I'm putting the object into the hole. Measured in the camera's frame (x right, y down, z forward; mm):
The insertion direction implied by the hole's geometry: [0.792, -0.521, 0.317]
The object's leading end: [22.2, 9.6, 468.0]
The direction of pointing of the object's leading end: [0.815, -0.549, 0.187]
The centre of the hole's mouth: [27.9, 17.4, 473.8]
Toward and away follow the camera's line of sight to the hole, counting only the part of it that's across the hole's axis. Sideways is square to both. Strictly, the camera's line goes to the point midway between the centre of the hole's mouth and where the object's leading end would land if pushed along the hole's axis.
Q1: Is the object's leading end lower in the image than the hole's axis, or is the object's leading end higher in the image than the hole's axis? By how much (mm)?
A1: Higher, 9.4 mm

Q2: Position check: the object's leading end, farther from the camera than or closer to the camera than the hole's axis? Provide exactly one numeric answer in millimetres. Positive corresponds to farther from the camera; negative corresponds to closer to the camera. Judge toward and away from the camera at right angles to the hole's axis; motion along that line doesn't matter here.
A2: -5.9

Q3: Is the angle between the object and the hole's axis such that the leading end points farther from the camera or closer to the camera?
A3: Closer

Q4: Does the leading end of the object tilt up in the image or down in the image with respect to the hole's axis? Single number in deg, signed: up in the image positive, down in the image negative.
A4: 0
